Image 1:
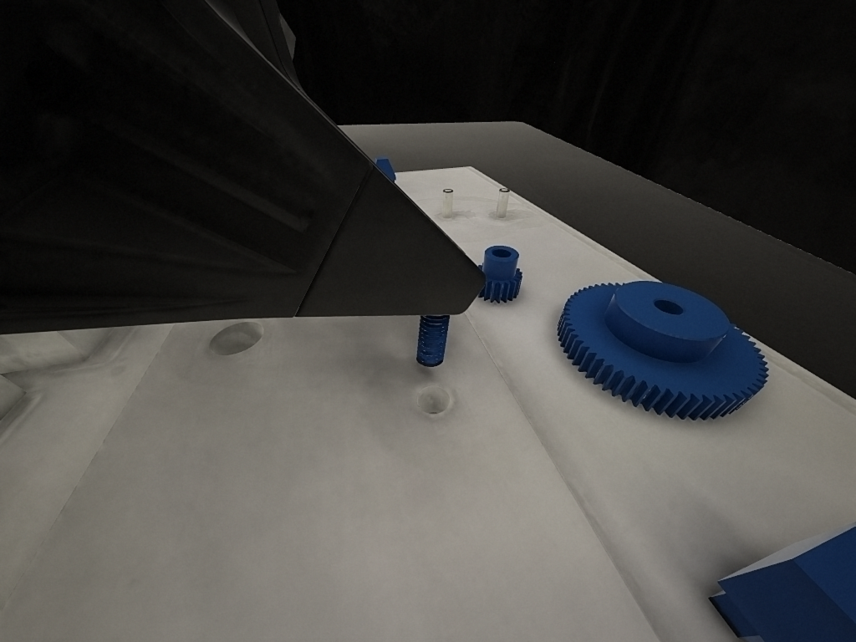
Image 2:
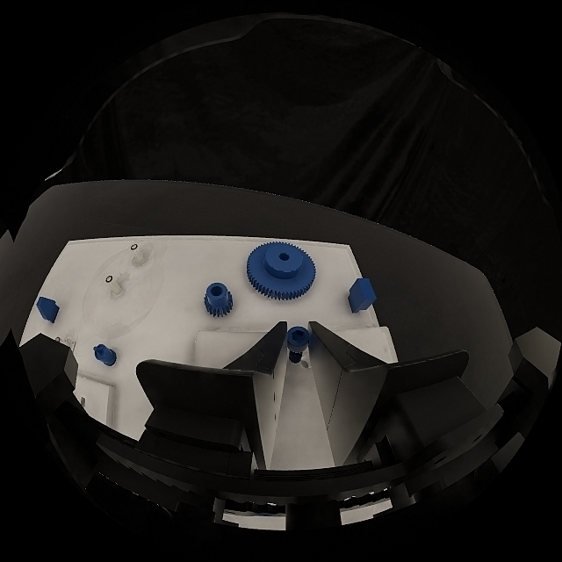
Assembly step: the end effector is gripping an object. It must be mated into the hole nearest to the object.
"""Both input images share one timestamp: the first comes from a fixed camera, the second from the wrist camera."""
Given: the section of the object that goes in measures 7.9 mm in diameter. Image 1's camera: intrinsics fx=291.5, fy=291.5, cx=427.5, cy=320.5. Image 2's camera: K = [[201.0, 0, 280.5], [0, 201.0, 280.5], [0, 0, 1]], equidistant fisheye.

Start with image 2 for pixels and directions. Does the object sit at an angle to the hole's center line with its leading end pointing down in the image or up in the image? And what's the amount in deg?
8° down
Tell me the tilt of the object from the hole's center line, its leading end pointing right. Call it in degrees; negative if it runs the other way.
9
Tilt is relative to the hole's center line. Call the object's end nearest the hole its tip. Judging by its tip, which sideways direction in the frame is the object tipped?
Right
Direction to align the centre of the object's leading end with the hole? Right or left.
right
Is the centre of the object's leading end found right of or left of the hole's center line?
left
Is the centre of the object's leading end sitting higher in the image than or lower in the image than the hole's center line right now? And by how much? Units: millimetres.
1.0 mm higher
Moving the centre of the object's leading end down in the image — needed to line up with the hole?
yes
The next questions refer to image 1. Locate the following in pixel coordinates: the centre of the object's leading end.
(429, 358)
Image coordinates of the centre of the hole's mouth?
(433, 399)
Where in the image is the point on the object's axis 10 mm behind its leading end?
(433, 329)
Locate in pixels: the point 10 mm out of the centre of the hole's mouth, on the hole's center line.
(433, 375)
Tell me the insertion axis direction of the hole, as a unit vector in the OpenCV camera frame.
[0.01, 0.76, 0.64]
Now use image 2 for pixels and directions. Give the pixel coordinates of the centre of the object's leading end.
(295, 357)
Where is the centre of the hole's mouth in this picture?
(307, 361)
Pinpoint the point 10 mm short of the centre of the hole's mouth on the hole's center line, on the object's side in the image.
(312, 357)
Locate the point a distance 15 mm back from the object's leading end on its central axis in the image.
(296, 346)
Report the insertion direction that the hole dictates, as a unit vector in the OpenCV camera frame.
[-0.16, 0.60, 0.78]
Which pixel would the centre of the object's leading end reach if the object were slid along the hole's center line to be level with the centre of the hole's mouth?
(293, 359)
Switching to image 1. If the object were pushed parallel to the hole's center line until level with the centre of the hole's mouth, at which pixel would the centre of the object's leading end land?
(430, 371)
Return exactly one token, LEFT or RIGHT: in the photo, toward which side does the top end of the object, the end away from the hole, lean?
RIGHT
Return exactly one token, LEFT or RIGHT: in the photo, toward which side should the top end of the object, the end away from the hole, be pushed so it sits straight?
LEFT
